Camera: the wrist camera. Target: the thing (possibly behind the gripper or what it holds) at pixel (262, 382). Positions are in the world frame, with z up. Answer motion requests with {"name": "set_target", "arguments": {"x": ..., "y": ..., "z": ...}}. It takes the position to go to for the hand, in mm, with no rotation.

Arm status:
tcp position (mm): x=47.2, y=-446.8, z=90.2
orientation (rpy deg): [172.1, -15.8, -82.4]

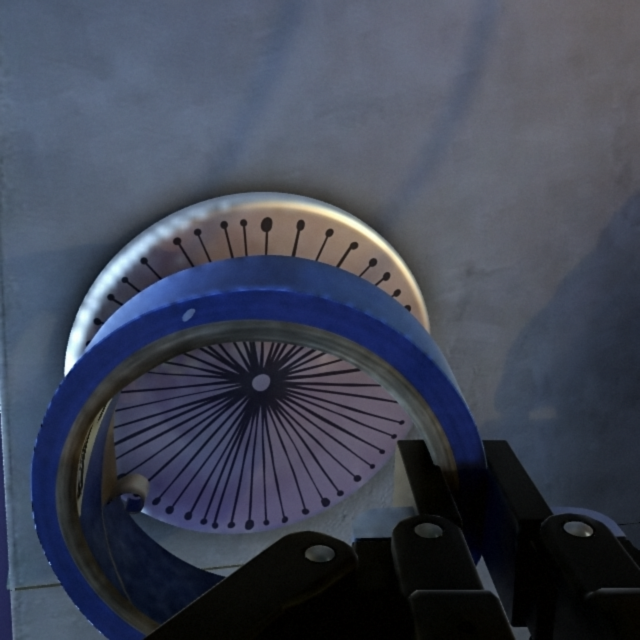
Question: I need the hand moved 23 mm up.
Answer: {"name": "set_target", "arguments": {"x": 47.2, "y": -446.8, "z": 113.2}}
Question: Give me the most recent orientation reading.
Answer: [172.1, -15.8, -82.4]
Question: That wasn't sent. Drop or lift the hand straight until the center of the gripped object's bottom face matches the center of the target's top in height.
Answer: {"name": "set_target", "arguments": {"x": 47.2, "y": -446.8, "z": 55.3}}
